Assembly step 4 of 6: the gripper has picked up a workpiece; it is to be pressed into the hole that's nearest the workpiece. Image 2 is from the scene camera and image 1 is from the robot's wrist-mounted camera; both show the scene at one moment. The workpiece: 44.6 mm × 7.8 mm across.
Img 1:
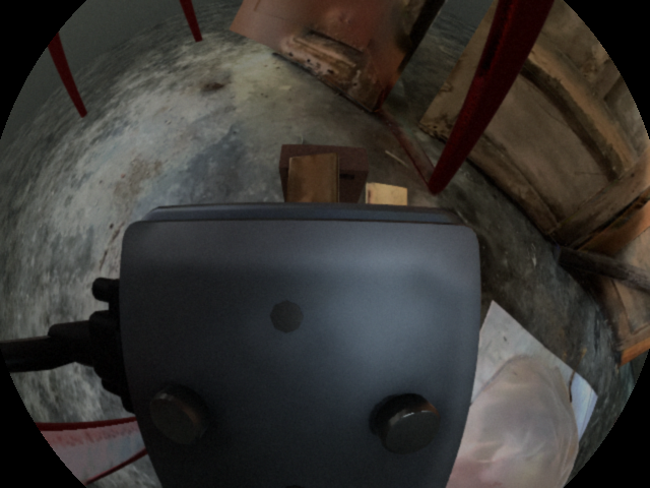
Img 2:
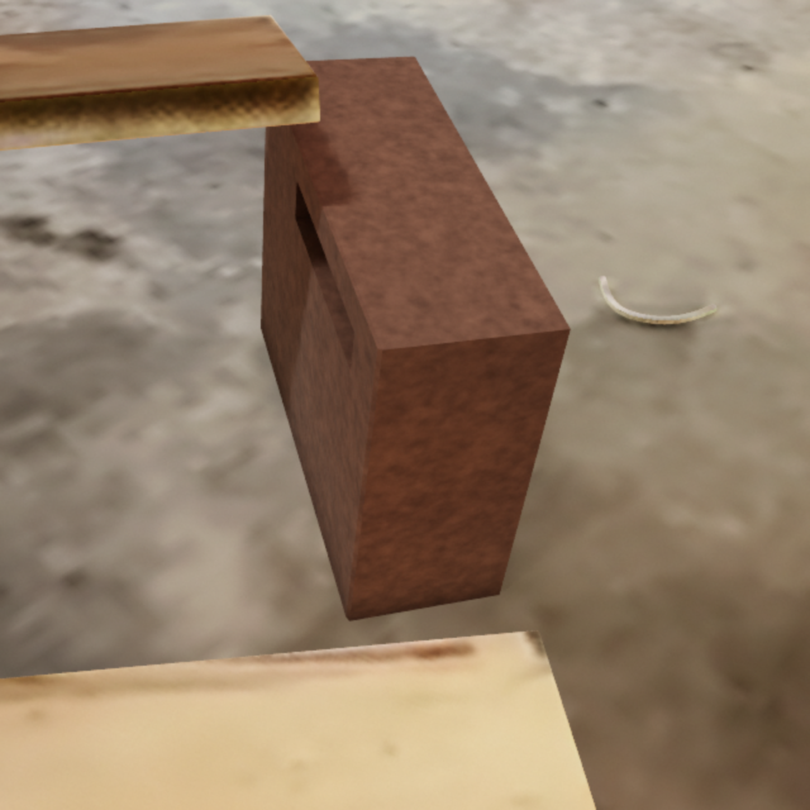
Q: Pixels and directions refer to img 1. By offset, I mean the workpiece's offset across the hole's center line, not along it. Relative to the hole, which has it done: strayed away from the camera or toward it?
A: toward

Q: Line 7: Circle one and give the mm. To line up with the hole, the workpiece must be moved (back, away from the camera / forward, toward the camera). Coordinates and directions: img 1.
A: Back, away from the camera, 32 mm

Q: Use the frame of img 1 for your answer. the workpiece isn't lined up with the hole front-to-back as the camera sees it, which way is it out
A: forward, toward the camera

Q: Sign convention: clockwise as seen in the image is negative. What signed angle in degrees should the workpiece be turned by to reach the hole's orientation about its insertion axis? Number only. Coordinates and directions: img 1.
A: -14

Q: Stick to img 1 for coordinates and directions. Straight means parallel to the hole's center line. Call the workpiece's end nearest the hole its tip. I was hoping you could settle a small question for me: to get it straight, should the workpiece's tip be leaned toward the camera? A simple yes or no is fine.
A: No

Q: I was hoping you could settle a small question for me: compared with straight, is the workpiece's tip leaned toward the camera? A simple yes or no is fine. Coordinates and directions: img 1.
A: Yes

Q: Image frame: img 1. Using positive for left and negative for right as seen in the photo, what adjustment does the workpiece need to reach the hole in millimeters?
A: -18 mm

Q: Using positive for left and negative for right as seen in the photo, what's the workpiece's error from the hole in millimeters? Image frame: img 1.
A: +18 mm

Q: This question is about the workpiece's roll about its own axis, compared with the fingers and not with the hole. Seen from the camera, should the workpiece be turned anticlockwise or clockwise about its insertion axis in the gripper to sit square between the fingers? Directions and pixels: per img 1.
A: Clockwise
